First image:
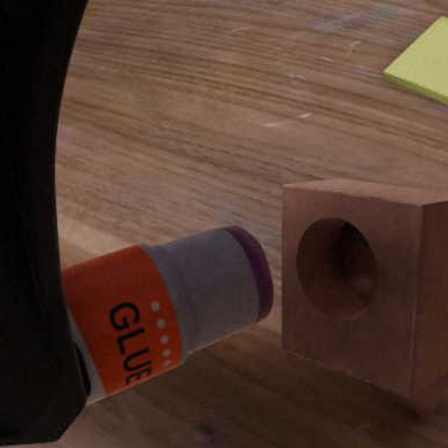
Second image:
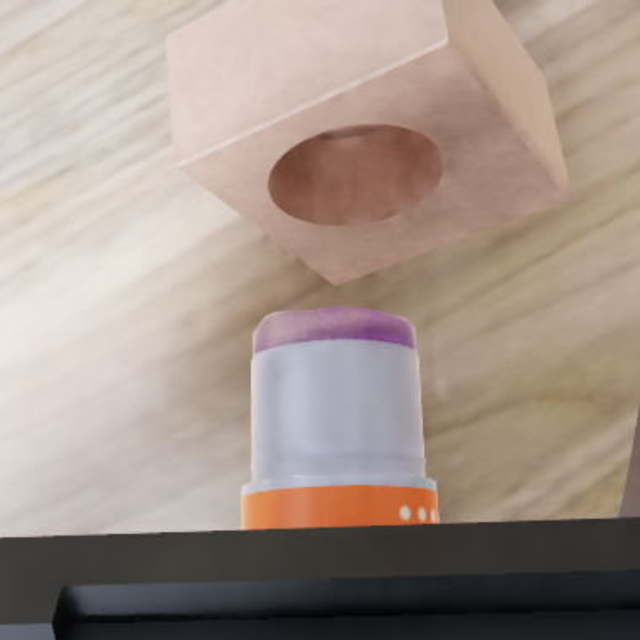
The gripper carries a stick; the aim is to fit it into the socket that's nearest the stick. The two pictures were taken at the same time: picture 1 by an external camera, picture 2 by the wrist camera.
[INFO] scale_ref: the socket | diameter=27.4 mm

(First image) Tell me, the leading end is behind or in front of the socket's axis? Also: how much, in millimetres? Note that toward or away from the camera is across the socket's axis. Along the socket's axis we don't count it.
4 mm behind
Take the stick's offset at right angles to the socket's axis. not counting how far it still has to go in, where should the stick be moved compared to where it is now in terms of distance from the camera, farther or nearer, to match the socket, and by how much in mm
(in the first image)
nearer, 4 mm
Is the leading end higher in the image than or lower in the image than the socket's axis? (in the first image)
Higher
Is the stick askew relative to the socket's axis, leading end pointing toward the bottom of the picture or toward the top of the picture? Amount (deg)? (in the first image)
4.2° up
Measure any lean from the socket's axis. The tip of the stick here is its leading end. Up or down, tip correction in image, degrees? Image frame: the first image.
Down 4.2°
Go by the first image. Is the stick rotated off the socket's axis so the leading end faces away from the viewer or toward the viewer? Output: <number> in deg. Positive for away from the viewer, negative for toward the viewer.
-12.5
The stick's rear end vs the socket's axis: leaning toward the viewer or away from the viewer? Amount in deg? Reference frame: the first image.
12.5° away
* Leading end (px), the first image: (250, 270)
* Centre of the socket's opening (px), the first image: (334, 269)
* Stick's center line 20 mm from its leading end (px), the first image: (174, 297)
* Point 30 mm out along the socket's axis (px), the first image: (248, 294)
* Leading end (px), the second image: (332, 321)
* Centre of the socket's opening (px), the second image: (355, 178)
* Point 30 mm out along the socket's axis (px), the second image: (380, 352)
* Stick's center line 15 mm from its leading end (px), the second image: (335, 422)
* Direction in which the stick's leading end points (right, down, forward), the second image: [-0.02, -0.98, 0.22]
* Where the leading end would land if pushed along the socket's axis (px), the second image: (315, 181)
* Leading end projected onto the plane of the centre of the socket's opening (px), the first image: (319, 253)
